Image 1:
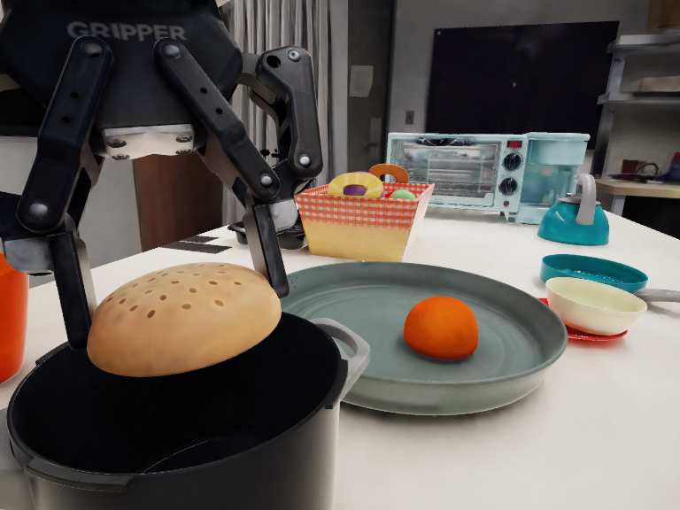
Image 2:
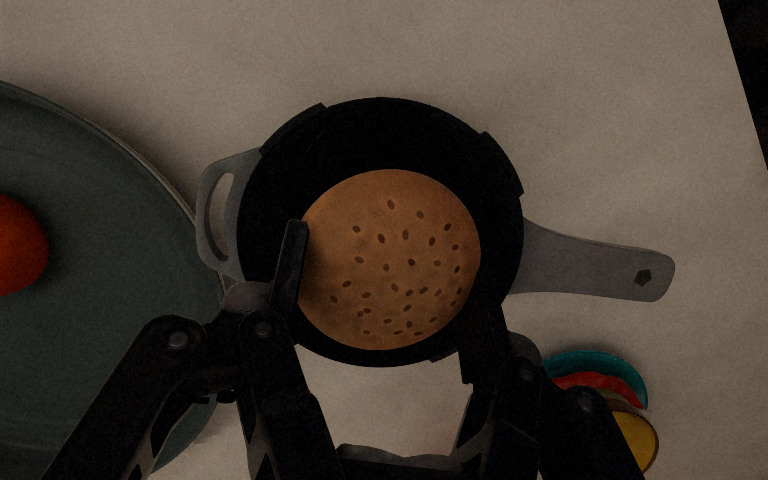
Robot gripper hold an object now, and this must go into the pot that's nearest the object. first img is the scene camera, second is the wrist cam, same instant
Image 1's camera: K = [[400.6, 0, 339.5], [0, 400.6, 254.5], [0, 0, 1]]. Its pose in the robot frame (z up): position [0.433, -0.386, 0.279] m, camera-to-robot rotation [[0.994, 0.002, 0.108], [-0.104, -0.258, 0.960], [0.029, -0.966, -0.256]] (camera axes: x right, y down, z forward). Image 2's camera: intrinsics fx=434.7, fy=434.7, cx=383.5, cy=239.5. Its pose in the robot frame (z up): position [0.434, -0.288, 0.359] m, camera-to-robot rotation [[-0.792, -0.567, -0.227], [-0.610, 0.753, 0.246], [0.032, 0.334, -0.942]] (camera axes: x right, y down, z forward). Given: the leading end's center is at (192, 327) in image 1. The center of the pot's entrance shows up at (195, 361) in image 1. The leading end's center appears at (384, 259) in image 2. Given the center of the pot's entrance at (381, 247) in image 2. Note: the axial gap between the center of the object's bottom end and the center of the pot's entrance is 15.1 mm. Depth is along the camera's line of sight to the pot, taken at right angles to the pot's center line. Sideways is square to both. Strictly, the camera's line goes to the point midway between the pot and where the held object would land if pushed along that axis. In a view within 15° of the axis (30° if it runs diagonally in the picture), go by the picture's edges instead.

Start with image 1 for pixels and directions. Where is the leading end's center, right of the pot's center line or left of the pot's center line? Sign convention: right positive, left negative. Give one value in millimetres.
-0.3

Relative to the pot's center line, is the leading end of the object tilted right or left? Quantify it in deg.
right, 5 degrees

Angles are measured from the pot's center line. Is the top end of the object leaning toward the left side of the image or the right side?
Left side

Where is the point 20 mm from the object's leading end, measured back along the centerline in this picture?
(183, 276)

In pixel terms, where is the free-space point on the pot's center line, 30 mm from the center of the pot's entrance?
(190, 288)

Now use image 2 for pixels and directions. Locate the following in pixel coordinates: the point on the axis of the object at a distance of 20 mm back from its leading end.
(391, 285)

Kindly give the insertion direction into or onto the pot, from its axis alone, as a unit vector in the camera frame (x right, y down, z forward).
[-0.03, -0.33, 0.94]

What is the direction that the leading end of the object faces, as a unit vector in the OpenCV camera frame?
[-0.10, -0.38, 0.92]

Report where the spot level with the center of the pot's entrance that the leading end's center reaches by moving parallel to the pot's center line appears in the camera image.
(383, 244)

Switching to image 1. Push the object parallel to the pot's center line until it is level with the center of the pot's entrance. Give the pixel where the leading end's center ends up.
(194, 363)
